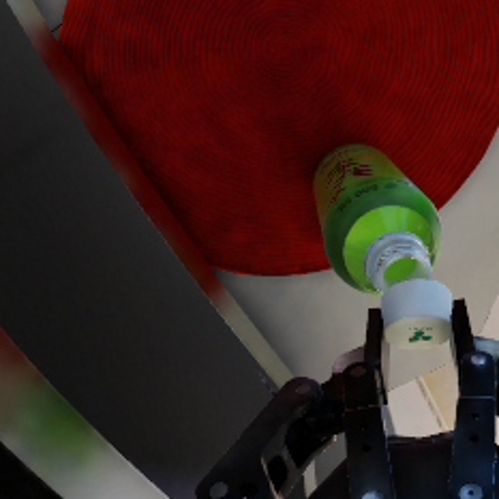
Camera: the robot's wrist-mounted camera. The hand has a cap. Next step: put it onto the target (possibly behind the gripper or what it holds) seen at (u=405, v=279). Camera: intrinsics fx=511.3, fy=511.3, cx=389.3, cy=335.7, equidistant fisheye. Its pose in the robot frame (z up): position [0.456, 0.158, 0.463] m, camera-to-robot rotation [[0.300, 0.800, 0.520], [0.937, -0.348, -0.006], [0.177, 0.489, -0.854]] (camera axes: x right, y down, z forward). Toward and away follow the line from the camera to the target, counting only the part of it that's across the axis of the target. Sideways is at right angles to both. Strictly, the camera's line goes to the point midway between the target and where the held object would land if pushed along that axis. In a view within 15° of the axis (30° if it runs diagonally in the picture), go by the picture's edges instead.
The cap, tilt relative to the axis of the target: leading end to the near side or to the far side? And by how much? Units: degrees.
near side, 27°

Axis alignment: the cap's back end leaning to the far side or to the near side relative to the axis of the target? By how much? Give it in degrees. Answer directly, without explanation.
far side, 27°

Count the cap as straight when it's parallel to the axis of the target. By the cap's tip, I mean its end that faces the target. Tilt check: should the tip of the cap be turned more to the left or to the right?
left

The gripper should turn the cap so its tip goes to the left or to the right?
So the tip goes to the left.

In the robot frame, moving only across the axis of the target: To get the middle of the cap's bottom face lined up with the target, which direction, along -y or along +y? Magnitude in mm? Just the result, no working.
-y, 0.4 mm

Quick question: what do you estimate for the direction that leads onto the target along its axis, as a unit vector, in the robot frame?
[0.00, 0.00, -1.00]

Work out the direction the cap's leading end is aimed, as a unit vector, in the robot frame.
[-0.47, 0.27, -0.84]

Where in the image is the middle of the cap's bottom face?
(416, 298)

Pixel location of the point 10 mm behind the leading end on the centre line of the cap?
(417, 318)

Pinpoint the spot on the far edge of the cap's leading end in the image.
(430, 313)

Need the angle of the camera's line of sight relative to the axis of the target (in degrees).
26°

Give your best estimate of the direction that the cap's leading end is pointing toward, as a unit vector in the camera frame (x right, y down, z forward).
[-0.04, -0.88, 0.47]

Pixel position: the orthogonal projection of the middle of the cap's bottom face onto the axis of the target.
(415, 297)

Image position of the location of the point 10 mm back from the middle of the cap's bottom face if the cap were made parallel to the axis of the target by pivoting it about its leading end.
(421, 308)
